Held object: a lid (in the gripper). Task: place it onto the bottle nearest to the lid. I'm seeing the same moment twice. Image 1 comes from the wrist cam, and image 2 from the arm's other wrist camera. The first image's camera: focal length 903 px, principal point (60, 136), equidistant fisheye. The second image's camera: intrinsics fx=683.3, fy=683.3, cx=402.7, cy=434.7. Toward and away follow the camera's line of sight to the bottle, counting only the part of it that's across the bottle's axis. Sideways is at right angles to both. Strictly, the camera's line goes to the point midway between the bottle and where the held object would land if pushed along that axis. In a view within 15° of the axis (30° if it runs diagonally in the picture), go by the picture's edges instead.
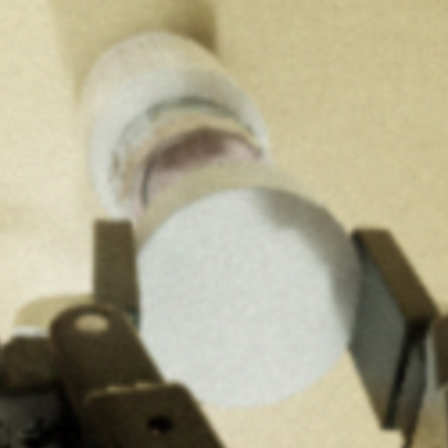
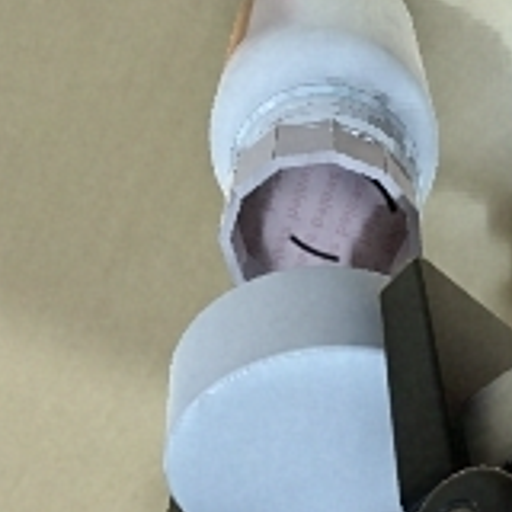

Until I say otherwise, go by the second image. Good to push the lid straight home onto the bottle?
No. Tilt the lid's tail end 5° left, pivoting on its leading end. Then guide it straight on.
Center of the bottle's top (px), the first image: (204, 204)
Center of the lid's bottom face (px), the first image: (235, 270)
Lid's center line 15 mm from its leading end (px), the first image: (245, 299)
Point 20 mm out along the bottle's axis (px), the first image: (220, 236)
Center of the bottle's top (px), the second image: (323, 249)
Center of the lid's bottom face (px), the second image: (321, 387)
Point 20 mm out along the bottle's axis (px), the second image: (323, 317)
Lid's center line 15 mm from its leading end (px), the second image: (331, 461)
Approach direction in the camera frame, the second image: [-0.07, -0.75, 0.66]
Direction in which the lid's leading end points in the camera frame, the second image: [-0.17, -0.73, 0.66]
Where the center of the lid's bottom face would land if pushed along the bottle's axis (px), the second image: (322, 249)
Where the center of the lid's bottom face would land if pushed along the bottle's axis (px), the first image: (205, 205)
